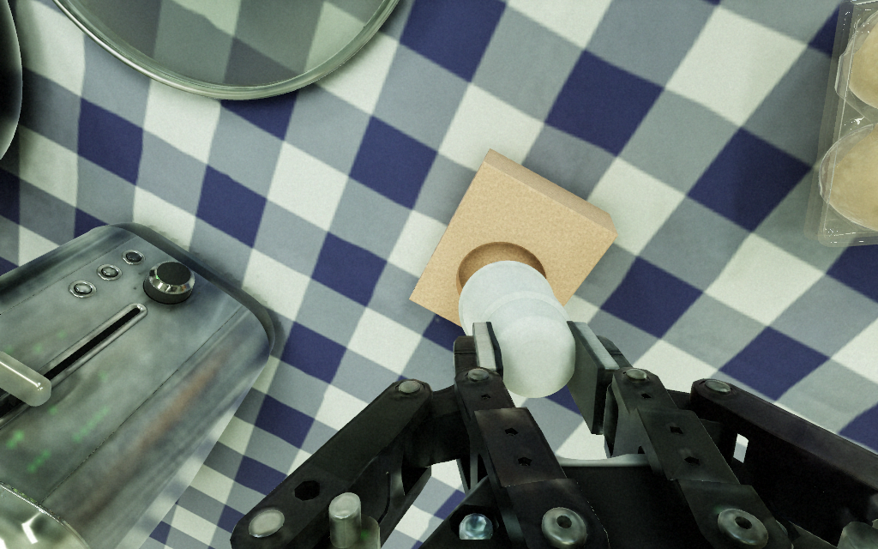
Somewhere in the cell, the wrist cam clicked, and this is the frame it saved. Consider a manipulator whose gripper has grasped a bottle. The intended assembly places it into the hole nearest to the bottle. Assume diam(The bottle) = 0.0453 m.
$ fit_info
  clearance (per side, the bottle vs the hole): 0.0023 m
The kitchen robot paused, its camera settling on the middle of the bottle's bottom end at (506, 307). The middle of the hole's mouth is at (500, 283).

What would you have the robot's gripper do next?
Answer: Swing the bottle's back end 9.1° left and 17.4° away from the camera, pivoting on its leading end. Shift the bottle 4.4 mm left and 7.1 mm away from the camera. Then push it straight in.
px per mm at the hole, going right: 1.8
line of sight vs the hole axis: 27.4°
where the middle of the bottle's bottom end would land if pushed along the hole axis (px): (510, 273)
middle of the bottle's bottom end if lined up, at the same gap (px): (495, 319)
